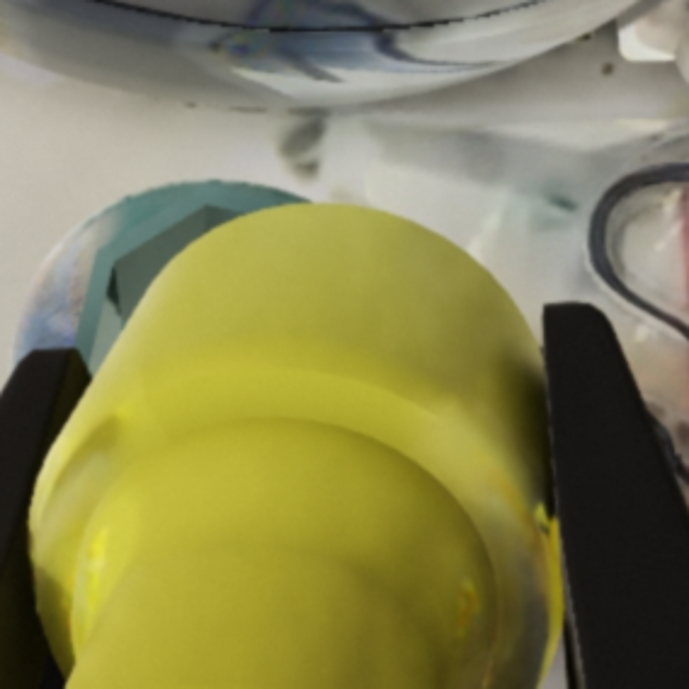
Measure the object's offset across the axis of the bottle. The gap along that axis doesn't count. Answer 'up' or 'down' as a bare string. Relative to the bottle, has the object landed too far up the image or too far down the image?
down
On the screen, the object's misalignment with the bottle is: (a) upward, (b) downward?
(b) downward
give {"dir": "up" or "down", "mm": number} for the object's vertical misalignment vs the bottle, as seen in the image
{"dir": "down", "mm": 6}
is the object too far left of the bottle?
no
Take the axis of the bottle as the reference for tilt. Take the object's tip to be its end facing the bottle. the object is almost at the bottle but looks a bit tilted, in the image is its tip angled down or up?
its tip is angled up.
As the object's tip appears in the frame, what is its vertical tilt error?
Tip tilted up
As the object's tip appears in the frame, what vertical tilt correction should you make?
Tip tilted down
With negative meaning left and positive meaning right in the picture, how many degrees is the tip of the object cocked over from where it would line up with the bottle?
11°
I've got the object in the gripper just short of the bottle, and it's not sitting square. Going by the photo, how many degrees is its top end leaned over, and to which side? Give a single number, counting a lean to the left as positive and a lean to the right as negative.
11°
